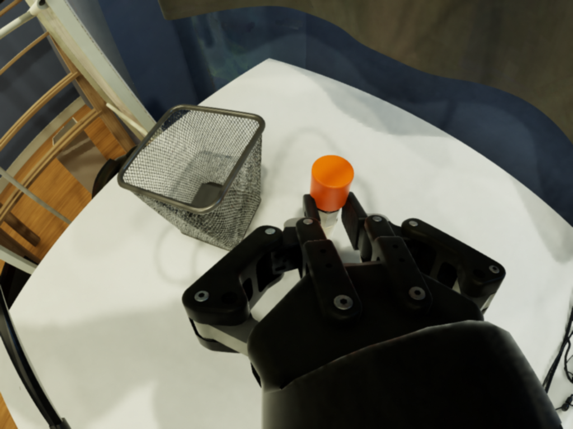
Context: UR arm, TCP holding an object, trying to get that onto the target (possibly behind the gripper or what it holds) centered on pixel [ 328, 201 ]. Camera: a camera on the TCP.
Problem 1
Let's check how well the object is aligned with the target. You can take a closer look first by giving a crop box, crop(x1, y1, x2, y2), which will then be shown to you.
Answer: crop(270, 150, 370, 250)
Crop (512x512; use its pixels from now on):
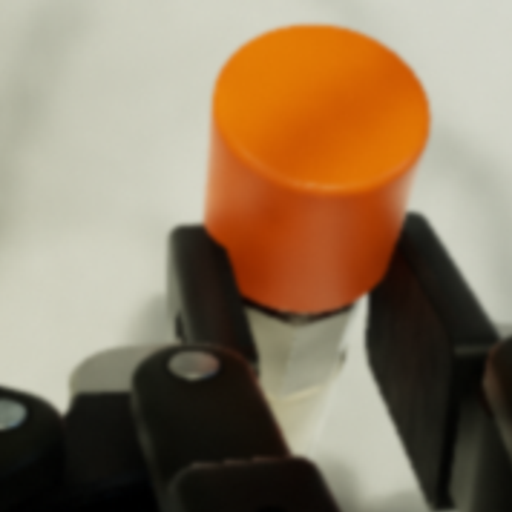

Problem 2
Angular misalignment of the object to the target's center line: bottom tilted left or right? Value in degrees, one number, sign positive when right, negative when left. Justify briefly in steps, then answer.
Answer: Bottom at [299, 233]
20 mm back along its center line: [316, 136]
If it were straight, that would be at [317, 139]
The difference has a component of 0.9 px left
At about 8.81 px/mm, that's 0.9 / 8.81 = 0.1 mm
Its back end leans asin(0.1 / 20) = 0° that way
Final answer: 0

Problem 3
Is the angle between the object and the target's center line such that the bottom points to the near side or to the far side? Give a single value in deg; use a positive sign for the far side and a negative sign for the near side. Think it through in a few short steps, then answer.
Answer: If it were straight, the object would be seen about 33° from end-on
It's seen about 34° from end-on
Its back end leans 34 - 33 = 1° to the far side, so its bottom points to the near side
Final answer: -1

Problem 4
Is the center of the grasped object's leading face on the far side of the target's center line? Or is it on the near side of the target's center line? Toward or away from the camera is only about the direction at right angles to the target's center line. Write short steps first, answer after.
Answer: Bottom at [299, 233], target at [297, 260]
Gap along the axis ≈ 3.7 mm
Pushed straight on, it lands at [295, 248]
Its miss has a component of 11.4 px to the far side
Scale that way ≈ 6.6 px/mm
Offset = 11.4 / 6.6 = 1.7 mm
Final answer: far side
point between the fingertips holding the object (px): [294, 281]
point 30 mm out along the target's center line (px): [325, 118]
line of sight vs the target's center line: 32°
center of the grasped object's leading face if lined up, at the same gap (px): [300, 245]
